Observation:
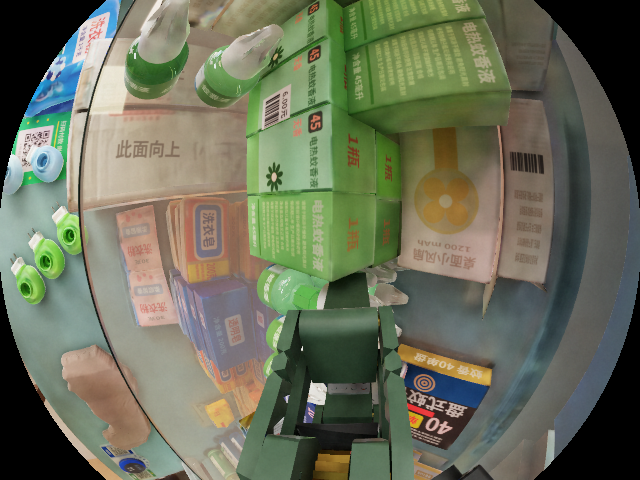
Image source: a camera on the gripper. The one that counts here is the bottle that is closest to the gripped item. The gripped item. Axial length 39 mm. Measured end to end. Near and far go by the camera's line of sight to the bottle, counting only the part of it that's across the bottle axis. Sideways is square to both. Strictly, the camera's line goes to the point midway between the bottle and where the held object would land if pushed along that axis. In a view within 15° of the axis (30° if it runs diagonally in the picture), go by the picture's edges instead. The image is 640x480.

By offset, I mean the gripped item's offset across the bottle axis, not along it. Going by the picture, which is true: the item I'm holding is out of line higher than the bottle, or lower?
higher

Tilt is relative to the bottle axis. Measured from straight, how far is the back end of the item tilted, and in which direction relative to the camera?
9°, away from the camera

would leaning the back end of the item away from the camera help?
no

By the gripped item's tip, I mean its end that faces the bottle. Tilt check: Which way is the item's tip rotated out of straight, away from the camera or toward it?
The tip is rotated 9° toward the camera.

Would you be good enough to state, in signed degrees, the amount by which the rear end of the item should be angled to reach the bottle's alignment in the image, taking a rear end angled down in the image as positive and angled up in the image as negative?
+9°

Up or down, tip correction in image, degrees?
Up 9°
